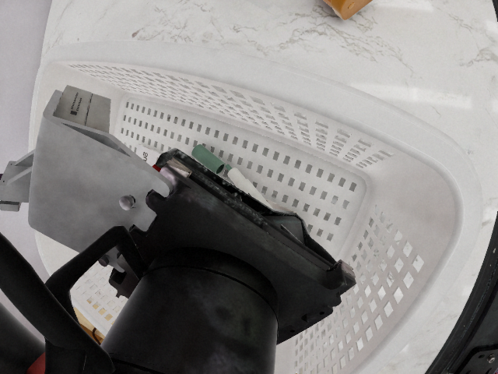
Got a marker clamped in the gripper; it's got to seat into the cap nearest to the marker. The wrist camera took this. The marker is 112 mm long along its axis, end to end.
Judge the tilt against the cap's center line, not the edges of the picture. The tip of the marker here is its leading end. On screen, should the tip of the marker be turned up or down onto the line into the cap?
down

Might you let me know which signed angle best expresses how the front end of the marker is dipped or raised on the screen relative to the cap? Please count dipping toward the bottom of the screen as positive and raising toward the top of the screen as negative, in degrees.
-11°

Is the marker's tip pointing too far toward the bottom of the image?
No

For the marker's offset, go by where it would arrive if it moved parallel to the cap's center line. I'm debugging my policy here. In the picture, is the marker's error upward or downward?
Upward

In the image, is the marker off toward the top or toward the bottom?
Top

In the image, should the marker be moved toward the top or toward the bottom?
Bottom

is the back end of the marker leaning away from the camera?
no

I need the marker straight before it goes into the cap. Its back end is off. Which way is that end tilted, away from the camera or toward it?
Toward the camera.

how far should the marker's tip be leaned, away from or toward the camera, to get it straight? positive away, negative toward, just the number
-11°
